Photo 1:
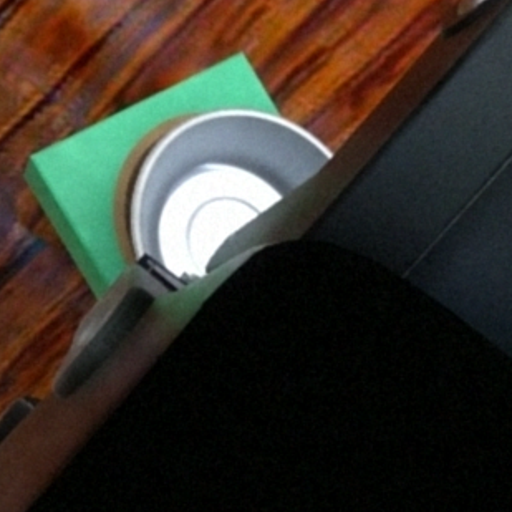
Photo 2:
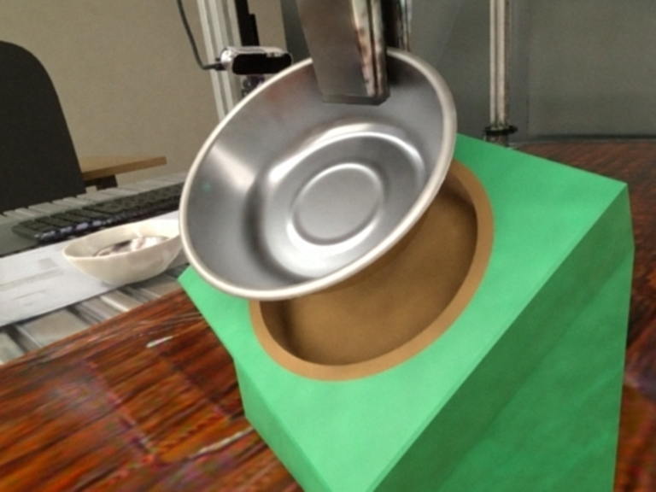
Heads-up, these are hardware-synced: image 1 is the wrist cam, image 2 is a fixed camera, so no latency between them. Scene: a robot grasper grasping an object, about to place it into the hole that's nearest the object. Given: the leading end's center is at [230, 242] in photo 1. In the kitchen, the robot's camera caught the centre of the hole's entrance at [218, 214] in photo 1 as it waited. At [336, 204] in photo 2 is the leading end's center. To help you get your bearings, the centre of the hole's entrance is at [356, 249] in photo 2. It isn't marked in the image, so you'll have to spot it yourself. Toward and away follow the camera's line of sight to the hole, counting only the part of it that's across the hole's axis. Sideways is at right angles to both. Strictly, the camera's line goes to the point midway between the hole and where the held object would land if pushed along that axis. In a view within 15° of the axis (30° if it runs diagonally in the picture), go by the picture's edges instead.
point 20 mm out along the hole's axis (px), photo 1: [246, 204]
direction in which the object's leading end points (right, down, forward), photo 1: [-0.29, 0.32, 0.90]
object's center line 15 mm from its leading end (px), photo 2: [312, 172]
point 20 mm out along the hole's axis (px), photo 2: [319, 207]
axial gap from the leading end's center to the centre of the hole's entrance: 9.1 mm
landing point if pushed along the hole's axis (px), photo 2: [351, 222]
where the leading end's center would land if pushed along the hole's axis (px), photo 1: [218, 245]
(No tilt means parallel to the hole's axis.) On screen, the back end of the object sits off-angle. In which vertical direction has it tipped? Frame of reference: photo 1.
Up
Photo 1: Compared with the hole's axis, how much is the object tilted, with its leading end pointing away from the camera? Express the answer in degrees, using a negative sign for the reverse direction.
1
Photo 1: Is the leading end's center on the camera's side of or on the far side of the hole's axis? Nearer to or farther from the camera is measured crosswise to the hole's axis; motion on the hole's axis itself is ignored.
camera's side
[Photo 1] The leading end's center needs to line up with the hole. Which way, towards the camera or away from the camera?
away
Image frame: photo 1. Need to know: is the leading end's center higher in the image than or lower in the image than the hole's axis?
lower
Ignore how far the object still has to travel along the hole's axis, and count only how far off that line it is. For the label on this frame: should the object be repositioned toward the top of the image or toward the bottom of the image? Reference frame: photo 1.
Top
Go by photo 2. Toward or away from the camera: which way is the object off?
Away from the camera
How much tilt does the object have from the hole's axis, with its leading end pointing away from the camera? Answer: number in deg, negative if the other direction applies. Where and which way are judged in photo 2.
7
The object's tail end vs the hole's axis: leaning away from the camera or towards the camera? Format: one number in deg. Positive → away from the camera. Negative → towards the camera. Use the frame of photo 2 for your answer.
-7
